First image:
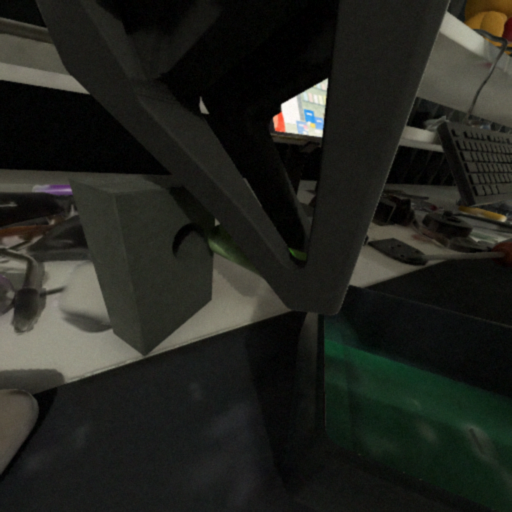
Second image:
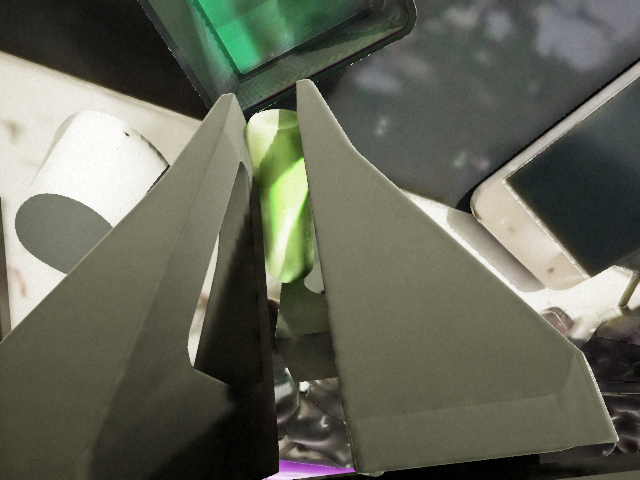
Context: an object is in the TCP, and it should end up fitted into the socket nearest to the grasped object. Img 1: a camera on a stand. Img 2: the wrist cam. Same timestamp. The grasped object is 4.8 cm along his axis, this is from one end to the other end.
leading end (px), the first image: (218, 236)
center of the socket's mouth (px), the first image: (189, 242)
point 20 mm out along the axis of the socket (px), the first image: (231, 259)
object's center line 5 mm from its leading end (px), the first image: (225, 239)
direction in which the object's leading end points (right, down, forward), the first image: [-0.75, -0.35, 0.56]
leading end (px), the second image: (289, 271)
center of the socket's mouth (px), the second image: (331, 275)
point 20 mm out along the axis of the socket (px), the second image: (314, 222)
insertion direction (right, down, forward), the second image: [0.24, 0.77, 0.59]
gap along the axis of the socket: 5.1 mm
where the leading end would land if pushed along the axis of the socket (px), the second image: (294, 284)
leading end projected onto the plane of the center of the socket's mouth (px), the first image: (208, 232)
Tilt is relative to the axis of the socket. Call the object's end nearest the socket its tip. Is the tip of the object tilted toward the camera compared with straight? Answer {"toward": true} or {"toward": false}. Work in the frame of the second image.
{"toward": false}
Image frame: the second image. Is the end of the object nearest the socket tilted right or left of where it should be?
left
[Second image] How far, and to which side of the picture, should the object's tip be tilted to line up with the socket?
12° to the right
